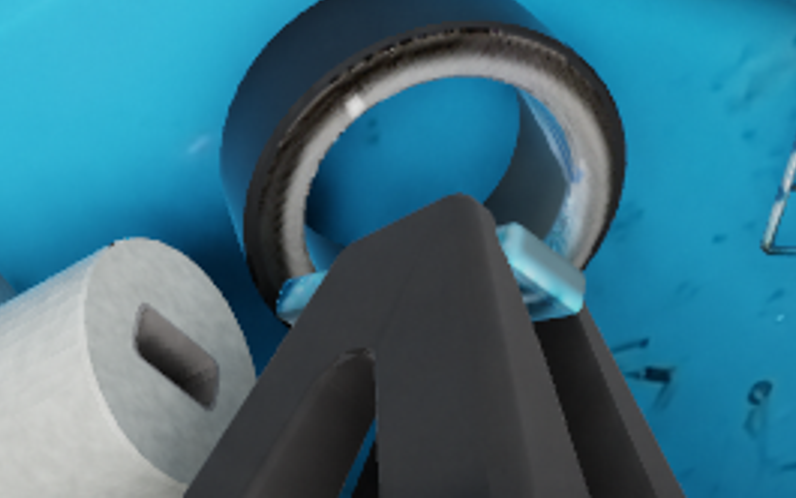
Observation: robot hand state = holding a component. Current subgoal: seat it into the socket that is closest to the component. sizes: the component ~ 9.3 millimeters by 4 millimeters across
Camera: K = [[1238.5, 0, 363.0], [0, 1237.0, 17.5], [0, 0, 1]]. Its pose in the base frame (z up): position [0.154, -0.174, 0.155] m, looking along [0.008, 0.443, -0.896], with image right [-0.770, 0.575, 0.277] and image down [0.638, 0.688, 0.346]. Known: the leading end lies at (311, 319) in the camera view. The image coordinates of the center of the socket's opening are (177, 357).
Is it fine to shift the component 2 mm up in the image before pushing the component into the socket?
Not yet. Tilt the component's rear end 9 degrees up in the image and 22 degrees away from the camera, pivoting on its leading end. Turn it 3 degrees clockwise, as seen from its rear end. Then make that move, and slide it straight in.
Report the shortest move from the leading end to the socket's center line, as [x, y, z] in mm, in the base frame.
[-0.7, -1.7, -1.7]
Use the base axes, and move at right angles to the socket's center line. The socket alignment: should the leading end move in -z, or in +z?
-z
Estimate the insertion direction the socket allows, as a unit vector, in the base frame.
[0.93, 0.02, -0.37]
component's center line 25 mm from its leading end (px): (512, 276)
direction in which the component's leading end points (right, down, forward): [-0.66, 0.30, 0.68]
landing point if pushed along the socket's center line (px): (185, 381)
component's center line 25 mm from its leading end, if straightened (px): (541, 205)
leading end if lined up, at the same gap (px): (302, 294)
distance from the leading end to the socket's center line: 2 mm
